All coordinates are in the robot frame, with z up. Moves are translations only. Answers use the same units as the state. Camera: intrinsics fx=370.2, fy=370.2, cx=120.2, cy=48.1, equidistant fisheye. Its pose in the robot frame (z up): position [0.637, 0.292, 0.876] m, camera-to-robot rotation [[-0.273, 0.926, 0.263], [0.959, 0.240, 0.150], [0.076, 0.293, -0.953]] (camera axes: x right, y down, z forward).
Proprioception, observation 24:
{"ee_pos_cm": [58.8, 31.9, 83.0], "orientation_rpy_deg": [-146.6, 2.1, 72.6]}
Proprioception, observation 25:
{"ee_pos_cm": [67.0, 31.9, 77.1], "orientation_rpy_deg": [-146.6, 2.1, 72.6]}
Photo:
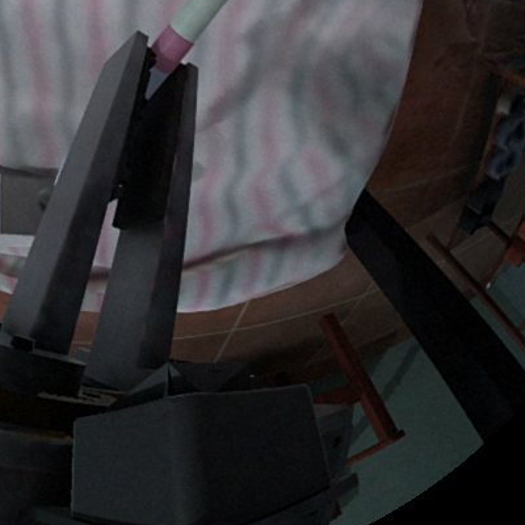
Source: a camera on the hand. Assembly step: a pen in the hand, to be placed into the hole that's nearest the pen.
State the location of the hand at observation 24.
[58.8, 31.9, 83.0]
